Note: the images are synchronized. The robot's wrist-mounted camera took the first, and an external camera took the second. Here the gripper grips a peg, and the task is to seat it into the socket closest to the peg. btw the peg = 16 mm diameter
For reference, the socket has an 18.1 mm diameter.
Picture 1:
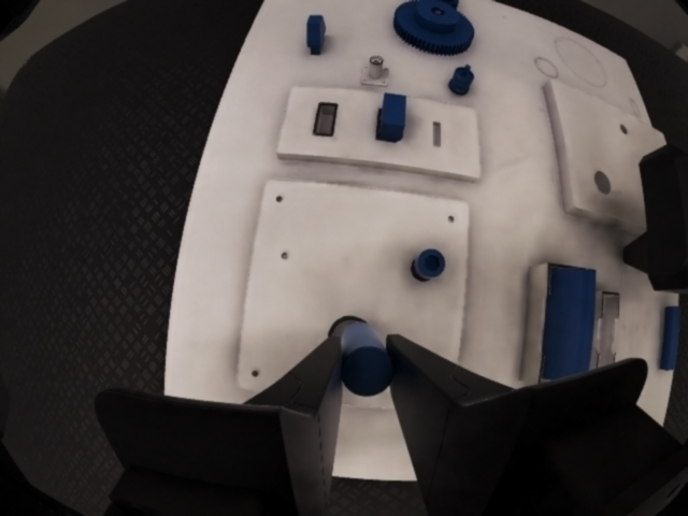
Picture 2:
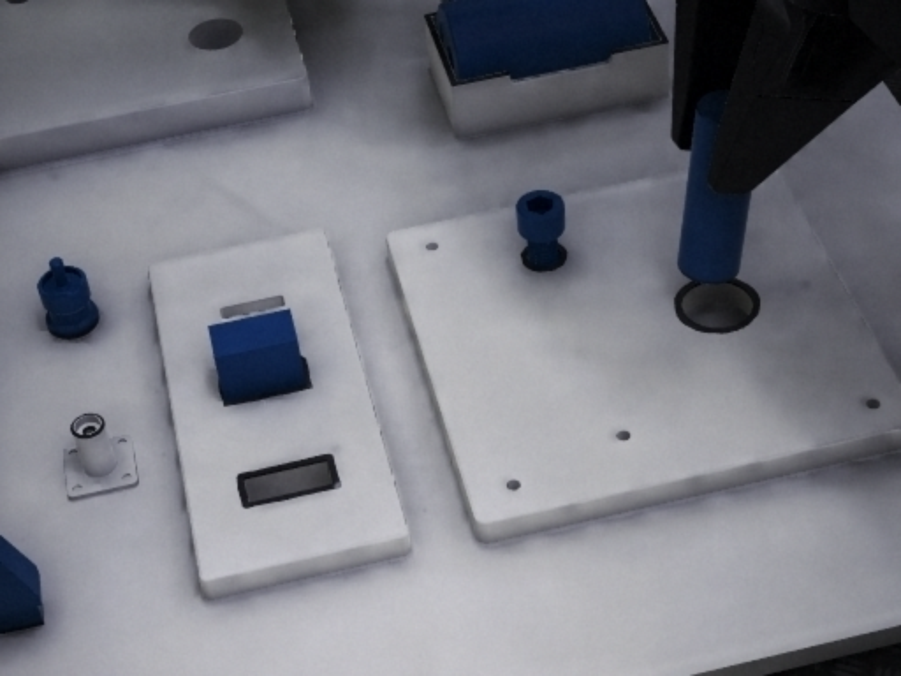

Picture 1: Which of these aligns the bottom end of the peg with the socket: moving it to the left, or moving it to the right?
Left

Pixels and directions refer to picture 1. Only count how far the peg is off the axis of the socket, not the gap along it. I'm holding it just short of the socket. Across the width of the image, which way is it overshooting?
To the right.

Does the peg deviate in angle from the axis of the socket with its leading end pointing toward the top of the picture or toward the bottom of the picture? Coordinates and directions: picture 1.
Up

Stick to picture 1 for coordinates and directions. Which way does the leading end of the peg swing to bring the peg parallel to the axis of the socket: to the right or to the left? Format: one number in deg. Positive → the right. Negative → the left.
+0.7
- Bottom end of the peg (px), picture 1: [359, 339]
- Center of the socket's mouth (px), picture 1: [350, 338]
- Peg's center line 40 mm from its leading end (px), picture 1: [365, 364]
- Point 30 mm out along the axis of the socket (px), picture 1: [351, 346]
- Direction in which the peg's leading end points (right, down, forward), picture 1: [0.00, 0.05, 1.00]
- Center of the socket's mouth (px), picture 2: [717, 303]
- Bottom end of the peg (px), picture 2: [708, 266]
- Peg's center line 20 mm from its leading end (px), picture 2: [717, 203]
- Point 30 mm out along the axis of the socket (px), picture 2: [719, 214]
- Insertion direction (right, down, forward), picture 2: [0.08, 0.72, 0.69]
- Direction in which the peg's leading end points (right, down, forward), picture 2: [-0.02, 0.75, 0.66]
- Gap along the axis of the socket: 10.2 mm
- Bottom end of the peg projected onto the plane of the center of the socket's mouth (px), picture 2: [707, 295]
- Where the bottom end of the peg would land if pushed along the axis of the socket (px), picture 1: [358, 337]
